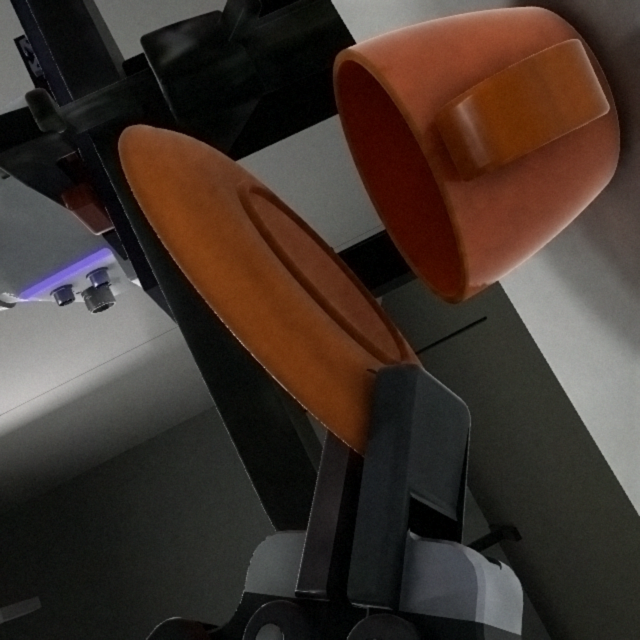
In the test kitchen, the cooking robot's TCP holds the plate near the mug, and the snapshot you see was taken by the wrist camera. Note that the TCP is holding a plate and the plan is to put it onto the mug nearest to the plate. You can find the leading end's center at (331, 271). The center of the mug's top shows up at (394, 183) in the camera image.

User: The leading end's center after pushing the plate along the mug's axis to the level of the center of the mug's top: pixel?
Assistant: (418, 228)
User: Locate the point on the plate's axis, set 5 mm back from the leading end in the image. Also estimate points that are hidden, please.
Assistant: (314, 287)
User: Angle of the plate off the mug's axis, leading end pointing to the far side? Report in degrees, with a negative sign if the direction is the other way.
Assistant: -15
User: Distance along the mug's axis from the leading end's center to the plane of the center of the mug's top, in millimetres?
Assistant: 20.9 mm
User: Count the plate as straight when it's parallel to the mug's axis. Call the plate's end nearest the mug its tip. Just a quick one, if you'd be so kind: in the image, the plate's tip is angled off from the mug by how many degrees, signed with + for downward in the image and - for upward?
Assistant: -16°
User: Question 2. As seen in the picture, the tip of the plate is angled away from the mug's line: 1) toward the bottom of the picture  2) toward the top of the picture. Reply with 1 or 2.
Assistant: 2
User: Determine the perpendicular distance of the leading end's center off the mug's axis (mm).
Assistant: 11.2 mm
